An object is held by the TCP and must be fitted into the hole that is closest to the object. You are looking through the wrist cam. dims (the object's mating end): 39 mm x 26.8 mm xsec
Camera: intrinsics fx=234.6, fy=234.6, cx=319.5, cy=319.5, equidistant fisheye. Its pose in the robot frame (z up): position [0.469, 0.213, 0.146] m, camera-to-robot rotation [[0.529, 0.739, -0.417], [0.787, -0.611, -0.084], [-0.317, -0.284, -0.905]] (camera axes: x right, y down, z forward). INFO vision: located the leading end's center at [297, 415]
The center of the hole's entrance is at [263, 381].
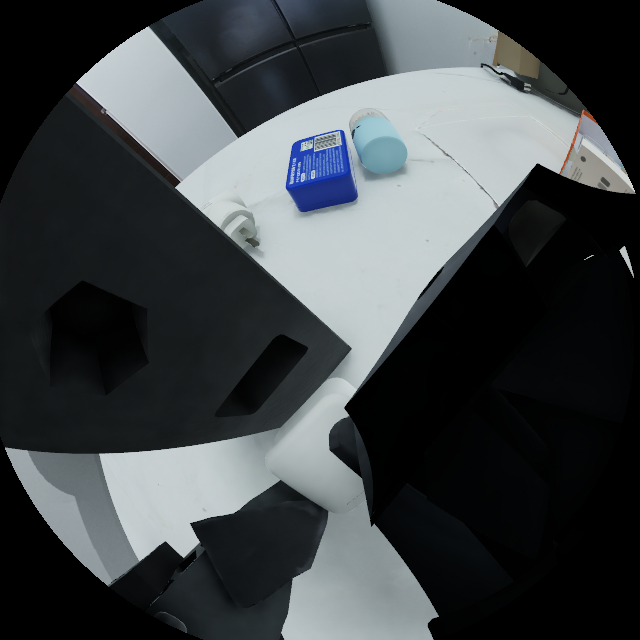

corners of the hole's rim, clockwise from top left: [278, 332], [310, 347], [254, 414], [211, 417]
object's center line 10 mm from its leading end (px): [319, 432]
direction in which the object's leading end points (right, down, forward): [-0.75, -0.66, 0.06]
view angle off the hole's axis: 65 degrees
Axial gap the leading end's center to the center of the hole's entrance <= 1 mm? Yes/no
no
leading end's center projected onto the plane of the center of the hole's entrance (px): [265, 380]
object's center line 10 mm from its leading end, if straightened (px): [317, 434]
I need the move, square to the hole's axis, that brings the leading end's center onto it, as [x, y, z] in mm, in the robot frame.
[0.1, -0.4, 0.9]
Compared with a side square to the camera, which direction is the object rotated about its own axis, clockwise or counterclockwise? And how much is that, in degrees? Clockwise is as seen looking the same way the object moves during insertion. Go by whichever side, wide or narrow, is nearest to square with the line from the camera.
22 degrees counterclockwise
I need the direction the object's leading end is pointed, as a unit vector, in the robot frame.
[-0.91, -0.19, 0.37]
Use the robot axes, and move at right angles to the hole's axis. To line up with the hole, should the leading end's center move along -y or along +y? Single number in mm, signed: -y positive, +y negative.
+0.4
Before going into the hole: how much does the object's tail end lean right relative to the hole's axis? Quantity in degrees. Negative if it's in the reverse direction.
+6
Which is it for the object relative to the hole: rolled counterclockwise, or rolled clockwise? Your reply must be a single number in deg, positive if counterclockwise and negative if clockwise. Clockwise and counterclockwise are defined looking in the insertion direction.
+2
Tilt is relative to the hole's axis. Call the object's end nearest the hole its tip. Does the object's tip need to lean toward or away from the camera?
It needs to lean away from the camera.
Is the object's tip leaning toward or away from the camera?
It's leaning toward the camera.
